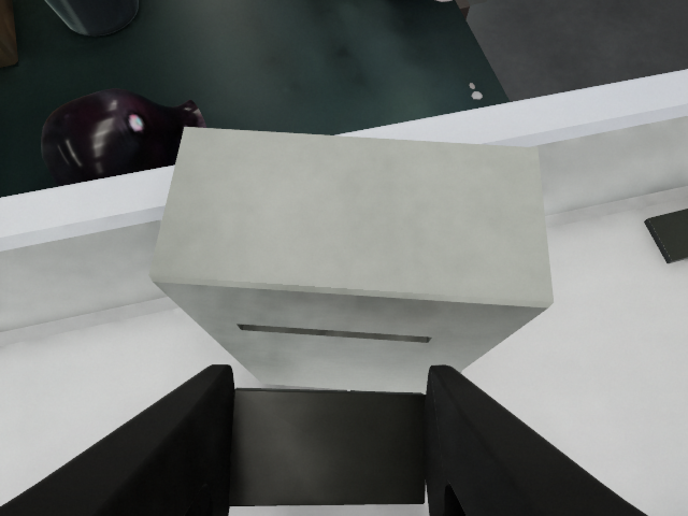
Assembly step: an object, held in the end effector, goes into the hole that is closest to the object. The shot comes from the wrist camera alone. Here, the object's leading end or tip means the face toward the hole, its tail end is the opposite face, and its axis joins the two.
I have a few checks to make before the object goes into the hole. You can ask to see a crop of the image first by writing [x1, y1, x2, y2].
[120, 116, 520, 516]
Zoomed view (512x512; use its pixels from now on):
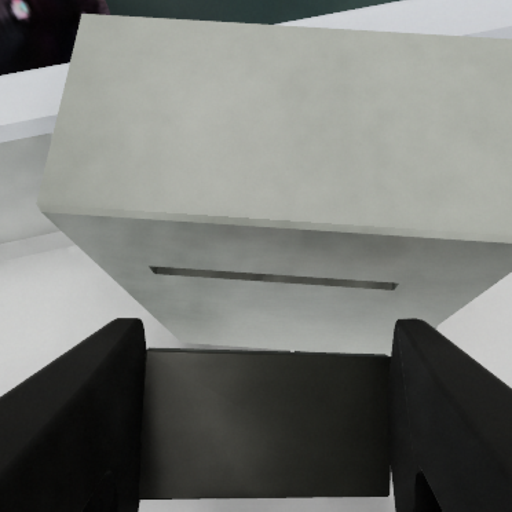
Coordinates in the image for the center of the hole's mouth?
[273, 278]
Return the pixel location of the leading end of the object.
[271, 352]
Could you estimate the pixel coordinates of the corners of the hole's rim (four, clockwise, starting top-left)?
[148, 266], [399, 283], [394, 290], [154, 274]
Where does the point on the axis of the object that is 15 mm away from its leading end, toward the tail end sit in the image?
[264, 492]
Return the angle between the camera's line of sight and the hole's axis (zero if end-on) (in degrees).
76.5 degrees
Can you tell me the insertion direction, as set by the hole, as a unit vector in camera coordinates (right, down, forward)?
[0.07, -0.92, 0.38]
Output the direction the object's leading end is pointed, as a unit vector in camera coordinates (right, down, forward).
[0.05, -0.99, 0.16]
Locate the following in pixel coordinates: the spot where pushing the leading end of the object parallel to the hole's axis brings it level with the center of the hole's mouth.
[277, 278]
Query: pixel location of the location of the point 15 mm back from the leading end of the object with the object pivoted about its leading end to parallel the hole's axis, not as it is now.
[260, 499]
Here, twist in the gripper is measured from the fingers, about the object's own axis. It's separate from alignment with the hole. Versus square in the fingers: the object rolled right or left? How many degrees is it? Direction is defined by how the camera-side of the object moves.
Right, 9.7 degrees
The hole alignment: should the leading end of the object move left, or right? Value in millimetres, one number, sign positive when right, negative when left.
-0.5
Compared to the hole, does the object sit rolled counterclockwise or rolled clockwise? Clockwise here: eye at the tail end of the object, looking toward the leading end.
Clockwise
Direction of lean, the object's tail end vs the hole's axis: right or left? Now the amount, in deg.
Right, 1.6 degrees
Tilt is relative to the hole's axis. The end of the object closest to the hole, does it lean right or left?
It leans left.
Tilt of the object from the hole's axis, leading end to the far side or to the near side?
Near side
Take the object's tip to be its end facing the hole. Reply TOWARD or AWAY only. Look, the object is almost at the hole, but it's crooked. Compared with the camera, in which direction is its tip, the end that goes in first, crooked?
TOWARD
